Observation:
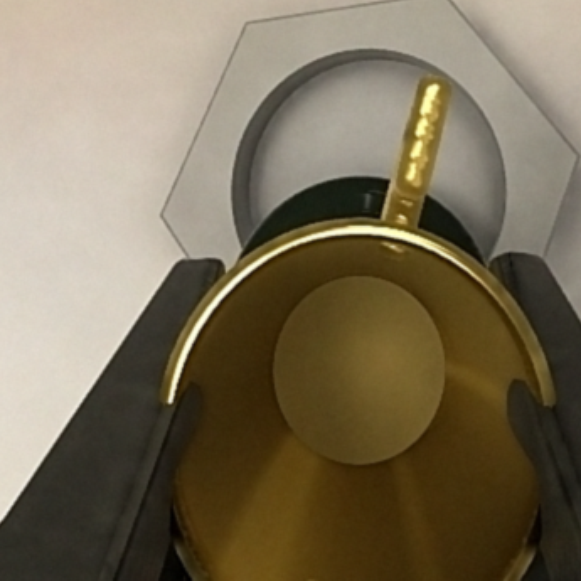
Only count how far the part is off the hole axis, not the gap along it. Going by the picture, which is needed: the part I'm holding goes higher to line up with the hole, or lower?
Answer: higher
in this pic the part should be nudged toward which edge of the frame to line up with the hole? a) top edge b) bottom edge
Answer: a
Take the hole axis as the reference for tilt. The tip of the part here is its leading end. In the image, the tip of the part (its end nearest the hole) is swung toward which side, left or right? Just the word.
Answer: left
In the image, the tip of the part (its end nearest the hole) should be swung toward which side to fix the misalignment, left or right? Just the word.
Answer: right
